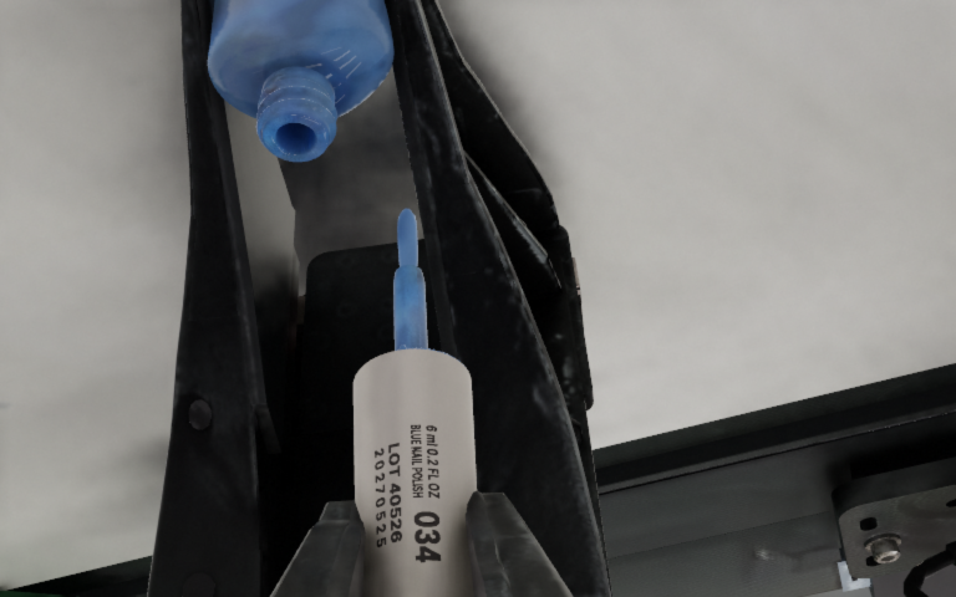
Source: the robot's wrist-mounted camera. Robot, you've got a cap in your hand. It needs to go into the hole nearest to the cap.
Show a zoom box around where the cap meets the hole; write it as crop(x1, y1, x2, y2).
crop(220, 0, 590, 370)
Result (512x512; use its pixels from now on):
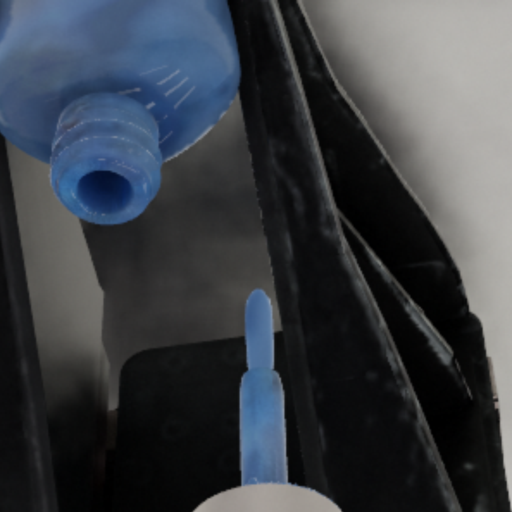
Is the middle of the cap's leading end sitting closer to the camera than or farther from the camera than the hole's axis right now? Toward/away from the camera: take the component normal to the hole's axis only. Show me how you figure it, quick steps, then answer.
Leading end at (258, 293), hole at (104, 192)
Gap along the axis ≈ 8.4 mm
Pushed straight in, it lands at (255, 242)
Its miss has a component of 48.2 px farther from the camera
Scale that way ≈ 6.22 px/mm
Offset = 48.2 / 6.22 = 7.7 mm
=> Farther
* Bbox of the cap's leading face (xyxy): [246, 284, 269, 301]
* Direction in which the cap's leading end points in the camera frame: [-0.07, -0.76, 0.64]
